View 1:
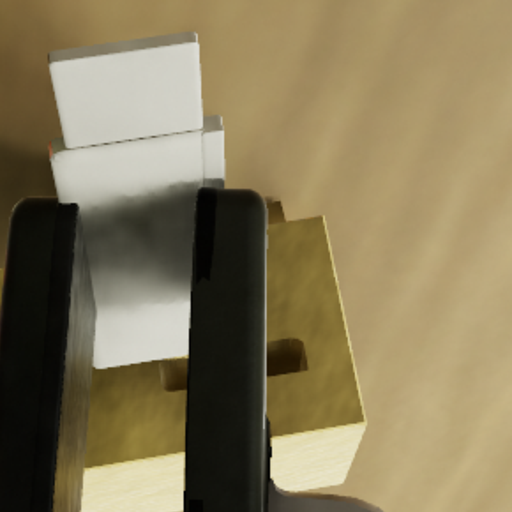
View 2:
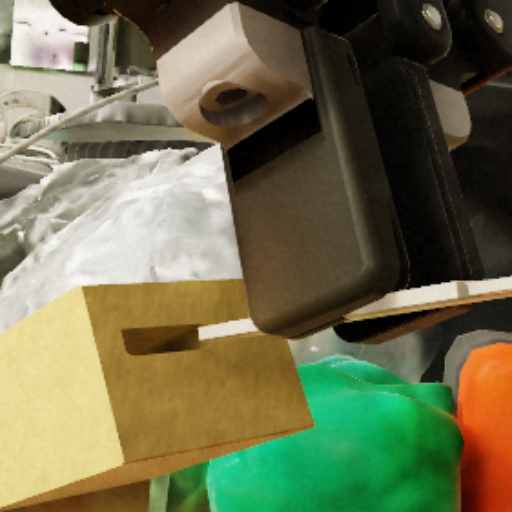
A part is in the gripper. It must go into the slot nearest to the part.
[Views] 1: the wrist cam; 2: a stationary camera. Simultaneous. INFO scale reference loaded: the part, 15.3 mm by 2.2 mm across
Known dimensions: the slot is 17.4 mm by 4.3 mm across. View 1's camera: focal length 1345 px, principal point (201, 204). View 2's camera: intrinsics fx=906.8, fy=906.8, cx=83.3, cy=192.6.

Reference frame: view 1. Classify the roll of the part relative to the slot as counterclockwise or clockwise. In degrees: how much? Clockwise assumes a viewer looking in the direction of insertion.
0°
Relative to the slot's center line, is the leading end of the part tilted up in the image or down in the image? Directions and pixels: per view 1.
Down
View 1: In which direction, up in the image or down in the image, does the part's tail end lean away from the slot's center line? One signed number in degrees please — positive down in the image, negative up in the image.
-11
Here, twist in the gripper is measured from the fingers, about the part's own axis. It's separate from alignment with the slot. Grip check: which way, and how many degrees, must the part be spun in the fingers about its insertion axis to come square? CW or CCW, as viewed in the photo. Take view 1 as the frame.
CW 11°
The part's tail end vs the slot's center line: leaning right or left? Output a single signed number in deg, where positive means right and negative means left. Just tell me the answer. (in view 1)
1
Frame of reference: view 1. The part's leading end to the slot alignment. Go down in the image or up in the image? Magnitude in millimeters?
0.0 mm
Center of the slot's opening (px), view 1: (233, 365)
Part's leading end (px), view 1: (158, 353)
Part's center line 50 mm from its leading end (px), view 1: (129, 90)
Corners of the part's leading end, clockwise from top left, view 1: (91, 355), (222, 334), (226, 351), (93, 372)
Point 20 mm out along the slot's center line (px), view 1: (230, 319)
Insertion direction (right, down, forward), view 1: [0.04, 0.35, 0.94]
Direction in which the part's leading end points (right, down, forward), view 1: [0.02, 0.53, 0.85]
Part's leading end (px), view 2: (235, 331)
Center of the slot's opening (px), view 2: (167, 338)
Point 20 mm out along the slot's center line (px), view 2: (258, 294)
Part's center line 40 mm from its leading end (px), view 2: (467, 292)
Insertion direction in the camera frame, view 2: [-0.56, 0.42, 0.72]
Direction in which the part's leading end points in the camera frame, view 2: [-0.55, 0.24, 0.80]
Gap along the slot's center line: 6.1 mm
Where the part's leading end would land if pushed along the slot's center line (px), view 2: (208, 343)
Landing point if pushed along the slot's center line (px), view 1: (162, 366)
